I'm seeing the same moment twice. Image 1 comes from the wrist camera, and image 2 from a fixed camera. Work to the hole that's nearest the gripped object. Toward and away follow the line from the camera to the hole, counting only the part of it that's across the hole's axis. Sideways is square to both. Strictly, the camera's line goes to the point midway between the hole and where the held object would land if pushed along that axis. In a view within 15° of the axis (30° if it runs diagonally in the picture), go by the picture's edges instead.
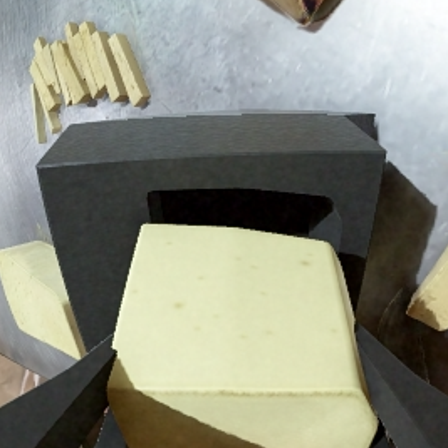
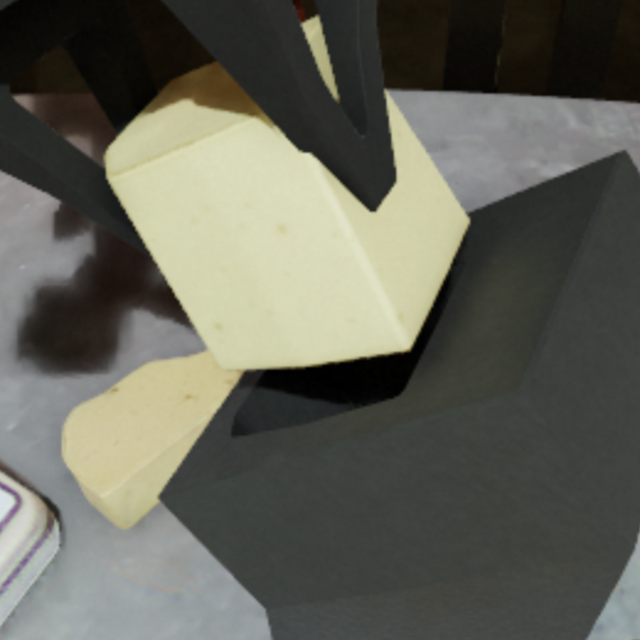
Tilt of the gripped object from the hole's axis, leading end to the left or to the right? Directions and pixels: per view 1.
Right
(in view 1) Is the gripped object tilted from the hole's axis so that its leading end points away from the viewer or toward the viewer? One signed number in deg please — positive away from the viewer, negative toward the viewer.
2.7
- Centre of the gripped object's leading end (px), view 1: [244, 290]
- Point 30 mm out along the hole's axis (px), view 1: [265, 314]
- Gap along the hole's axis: 9.5 mm
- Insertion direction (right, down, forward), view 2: [0.54, 0.71, 0.45]
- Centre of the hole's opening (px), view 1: [249, 254]
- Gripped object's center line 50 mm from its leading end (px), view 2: [231, 127]
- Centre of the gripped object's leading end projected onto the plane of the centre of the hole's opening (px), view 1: [240, 273]
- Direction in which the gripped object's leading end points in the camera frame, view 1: [-0.02, -0.50, 0.87]
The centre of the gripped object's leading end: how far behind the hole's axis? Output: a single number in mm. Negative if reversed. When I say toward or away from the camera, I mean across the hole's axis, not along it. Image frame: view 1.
6.9
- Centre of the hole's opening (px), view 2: [338, 357]
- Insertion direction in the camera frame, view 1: [-0.18, -0.51, 0.84]
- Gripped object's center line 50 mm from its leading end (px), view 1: [239, 419]
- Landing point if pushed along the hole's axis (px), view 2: [360, 334]
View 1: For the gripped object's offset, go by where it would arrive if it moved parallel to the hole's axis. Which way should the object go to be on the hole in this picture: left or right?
right
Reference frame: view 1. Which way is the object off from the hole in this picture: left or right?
left
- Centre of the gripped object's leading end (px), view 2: [337, 304]
